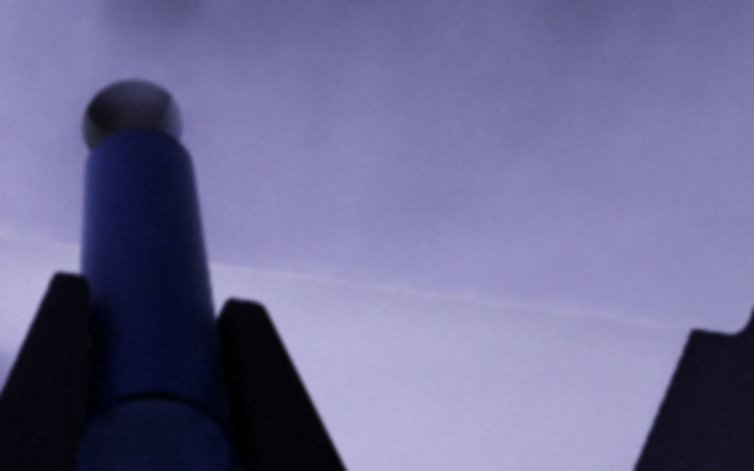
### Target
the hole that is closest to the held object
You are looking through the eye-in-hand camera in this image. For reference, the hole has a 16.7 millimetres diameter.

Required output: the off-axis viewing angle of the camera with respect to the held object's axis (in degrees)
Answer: 34°
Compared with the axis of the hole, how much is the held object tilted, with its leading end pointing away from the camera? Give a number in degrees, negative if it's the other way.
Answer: -4
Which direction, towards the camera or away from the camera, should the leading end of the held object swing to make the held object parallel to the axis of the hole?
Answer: Away
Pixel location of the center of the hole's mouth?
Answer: (132, 126)
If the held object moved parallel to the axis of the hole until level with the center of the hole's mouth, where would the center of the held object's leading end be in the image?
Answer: (126, 107)
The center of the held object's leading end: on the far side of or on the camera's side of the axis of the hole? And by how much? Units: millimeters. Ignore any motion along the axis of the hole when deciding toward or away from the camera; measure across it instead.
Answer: Camera's side, 3.7 mm
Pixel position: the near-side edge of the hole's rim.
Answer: (123, 80)
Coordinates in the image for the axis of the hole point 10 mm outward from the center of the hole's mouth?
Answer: (138, 154)
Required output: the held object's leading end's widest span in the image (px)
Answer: 111 px
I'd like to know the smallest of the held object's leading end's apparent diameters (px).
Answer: 93 px
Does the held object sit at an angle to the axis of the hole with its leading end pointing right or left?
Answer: Right
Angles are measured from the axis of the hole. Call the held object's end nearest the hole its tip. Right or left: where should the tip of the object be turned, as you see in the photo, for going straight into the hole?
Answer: left
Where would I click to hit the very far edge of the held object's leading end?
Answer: (148, 218)
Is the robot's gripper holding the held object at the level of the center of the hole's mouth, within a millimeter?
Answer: No
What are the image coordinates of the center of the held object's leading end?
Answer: (139, 173)
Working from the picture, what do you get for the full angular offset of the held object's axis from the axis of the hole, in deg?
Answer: 6°
